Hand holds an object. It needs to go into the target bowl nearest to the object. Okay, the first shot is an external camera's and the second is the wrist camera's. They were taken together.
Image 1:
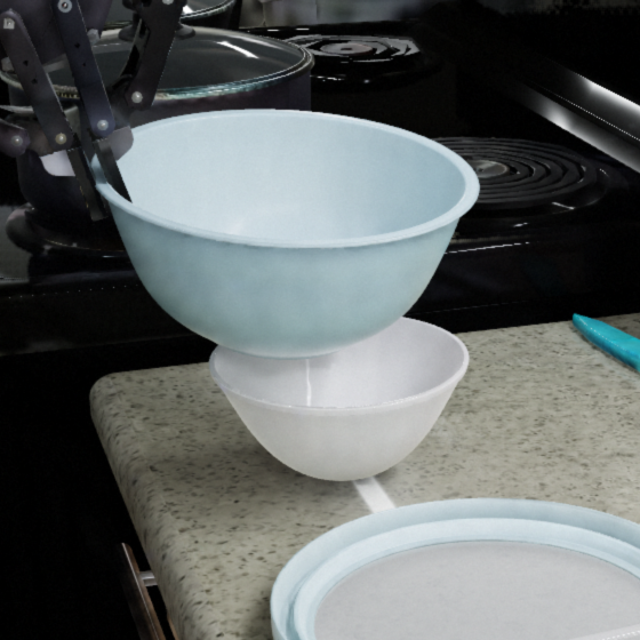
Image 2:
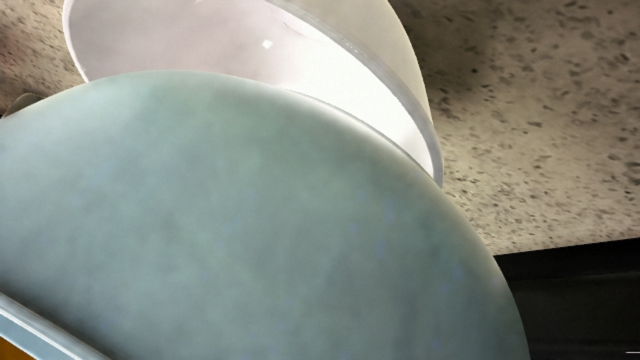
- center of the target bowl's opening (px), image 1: [339, 359]
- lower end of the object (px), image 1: [281, 325]
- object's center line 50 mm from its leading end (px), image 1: [284, 231]
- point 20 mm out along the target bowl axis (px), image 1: [338, 321]
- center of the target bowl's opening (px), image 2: [247, 121]
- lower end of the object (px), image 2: [329, 182]
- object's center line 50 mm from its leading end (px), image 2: [240, 327]
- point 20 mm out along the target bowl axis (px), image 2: [219, 172]
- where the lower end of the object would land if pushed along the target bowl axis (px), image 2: [345, 148]
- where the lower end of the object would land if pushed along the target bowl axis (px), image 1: [282, 348]
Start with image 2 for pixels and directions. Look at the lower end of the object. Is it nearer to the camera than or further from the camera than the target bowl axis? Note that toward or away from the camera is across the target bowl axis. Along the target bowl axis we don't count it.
nearer
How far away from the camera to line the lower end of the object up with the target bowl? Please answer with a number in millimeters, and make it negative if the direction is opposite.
13
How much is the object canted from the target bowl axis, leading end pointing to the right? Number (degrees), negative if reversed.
6
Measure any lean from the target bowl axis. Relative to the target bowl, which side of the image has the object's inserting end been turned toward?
Right
